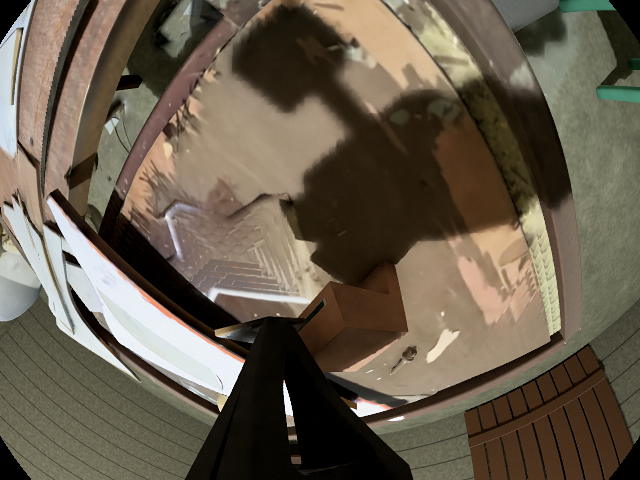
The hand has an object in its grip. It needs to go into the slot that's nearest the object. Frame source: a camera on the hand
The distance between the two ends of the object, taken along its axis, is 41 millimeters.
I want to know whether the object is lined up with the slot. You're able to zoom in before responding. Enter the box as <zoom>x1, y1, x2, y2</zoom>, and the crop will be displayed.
<zoom>170, 230, 360, 420</zoom>
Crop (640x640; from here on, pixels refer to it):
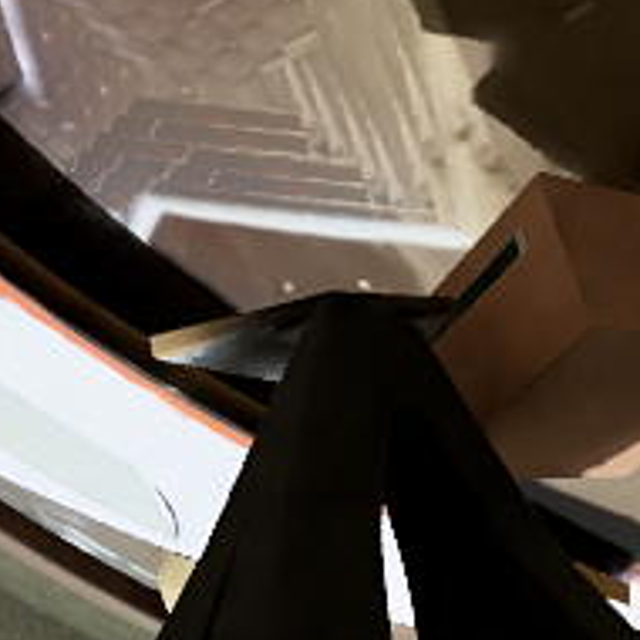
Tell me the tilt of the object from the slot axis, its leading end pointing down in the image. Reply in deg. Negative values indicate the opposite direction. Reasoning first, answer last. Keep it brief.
Leading end at (435, 335)
30 mm back along its center line: (237, 348)
If it were straight, that would be at (233, 304)
The difference has a component of 41.8 px down in the image
At about 7.88 px/mm, that's 41.8 / 7.88 = 5.3 mm
Its back end leans asin(5.3 / 30) = 10° that way, so its leading end points up in the image
=> -10
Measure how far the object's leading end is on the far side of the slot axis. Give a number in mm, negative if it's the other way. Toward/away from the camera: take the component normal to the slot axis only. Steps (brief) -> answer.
Leading end at (435, 335), slot at (467, 298)
Gap along the axis ≈ 2.2 mm
Pushed straight in, it lands at (449, 337)
Its miss has a component of 13.2 px away from the camera
Scale that way ≈ 3.79 px/mm
Offset = 13.2 / 3.79 = 3.5 mm
=> 3.5
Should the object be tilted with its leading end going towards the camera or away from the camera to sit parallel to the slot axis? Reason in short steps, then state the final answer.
If it were straight, the object would be seen about 59° from end-on
It's seen about 55° from end-on
Its back end leans 59 - 55 = 4° towards the camera, so its leading end points away from the camera
=> Towards
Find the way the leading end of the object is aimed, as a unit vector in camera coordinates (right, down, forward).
[0.77, 0.13, 0.63]
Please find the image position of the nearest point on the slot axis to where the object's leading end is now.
(454, 296)
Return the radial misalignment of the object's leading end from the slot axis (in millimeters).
6.8 mm
